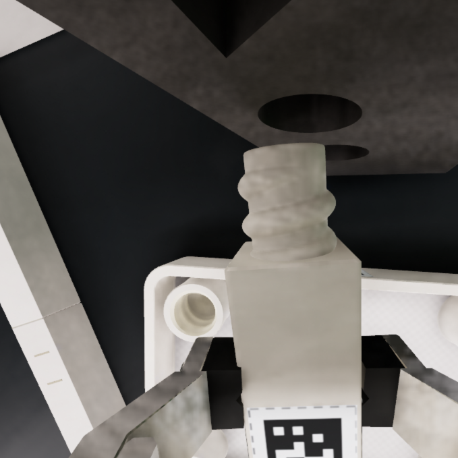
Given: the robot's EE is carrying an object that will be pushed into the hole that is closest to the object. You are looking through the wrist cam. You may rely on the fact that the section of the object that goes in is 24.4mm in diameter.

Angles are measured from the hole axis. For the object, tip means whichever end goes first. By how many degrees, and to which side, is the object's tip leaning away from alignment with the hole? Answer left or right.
6 degrees, left
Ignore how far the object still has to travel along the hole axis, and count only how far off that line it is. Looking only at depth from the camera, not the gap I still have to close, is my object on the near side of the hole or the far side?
It's on the near side.
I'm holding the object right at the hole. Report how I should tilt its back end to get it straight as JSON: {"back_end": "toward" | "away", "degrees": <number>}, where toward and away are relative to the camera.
{"back_end": "toward", "degrees": 7}
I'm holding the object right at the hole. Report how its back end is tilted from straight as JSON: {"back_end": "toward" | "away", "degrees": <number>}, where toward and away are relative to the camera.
{"back_end": "away", "degrees": 7}
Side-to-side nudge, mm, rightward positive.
5.8 mm
